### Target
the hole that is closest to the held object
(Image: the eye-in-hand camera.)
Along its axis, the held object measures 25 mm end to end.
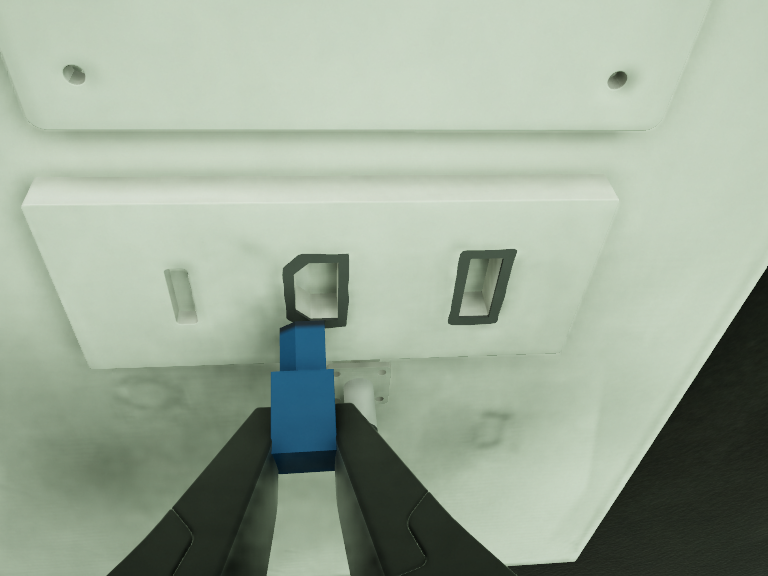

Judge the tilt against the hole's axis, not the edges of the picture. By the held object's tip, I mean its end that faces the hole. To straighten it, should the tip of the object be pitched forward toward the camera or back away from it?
The tip should be pitched back away from the camera.
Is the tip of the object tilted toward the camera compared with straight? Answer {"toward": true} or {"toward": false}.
{"toward": true}
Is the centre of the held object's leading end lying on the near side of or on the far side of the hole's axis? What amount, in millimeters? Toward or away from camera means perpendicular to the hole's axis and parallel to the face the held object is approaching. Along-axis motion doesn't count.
0.3 mm to the near side
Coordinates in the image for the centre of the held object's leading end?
(303, 337)
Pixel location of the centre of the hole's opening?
(316, 293)
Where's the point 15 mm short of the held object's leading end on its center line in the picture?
(304, 409)
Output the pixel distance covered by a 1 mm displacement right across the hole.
4.6
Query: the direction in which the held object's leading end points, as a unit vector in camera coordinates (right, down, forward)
[-0.07, -0.90, 0.42]
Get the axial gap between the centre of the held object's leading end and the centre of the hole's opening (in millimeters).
12.9
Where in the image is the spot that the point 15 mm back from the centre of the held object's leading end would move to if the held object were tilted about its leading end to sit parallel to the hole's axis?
(303, 397)
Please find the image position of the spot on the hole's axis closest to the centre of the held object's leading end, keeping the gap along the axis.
(317, 337)
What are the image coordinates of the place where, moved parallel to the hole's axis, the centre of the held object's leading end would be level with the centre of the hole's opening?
(302, 292)
